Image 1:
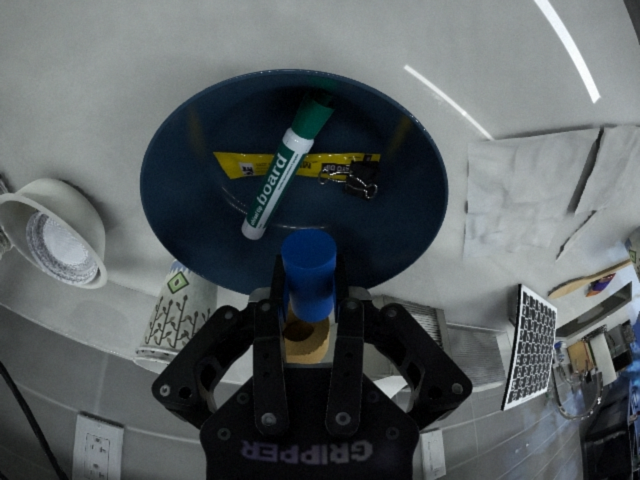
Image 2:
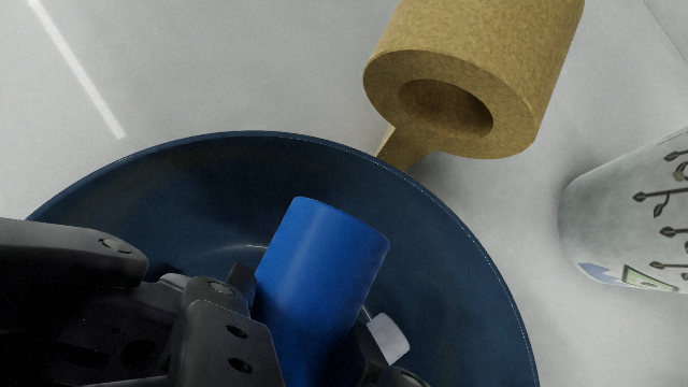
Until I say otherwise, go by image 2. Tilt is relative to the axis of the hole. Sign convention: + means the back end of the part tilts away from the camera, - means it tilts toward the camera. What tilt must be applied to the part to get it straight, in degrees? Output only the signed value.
-4
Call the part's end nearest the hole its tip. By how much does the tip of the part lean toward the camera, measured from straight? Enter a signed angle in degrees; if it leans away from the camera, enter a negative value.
4°
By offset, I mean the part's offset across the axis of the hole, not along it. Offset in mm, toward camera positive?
6.2 mm
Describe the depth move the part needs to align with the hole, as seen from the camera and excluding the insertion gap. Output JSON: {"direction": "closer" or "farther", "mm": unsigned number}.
{"direction": "farther", "mm": 6.2}
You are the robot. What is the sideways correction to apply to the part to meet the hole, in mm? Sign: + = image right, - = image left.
+13.6 mm
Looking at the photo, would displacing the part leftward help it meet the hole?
No
